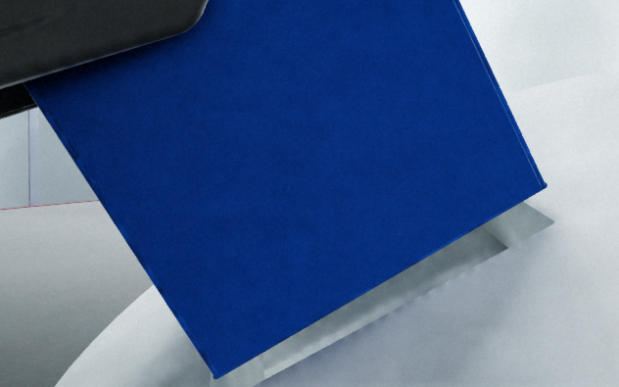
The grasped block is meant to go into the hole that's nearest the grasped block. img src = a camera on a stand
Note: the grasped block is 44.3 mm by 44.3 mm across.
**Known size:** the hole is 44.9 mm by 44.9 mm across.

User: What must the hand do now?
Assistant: Turn the grasped block 3.9° clockwise, as seen from its back end. Move the grasped block 1 mm left and 1 mm towards the camera. Then push it straight in.
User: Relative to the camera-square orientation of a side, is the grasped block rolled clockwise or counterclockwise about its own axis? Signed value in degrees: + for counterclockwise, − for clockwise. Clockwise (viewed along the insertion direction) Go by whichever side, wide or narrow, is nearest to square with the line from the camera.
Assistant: 2.8
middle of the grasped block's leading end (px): (345, 235)
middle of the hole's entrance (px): (350, 254)
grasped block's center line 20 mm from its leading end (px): (278, 114)
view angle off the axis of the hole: 69.6°
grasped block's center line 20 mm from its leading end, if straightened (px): (278, 114)
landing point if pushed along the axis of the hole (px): (353, 250)
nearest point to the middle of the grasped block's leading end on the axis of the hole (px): (342, 239)
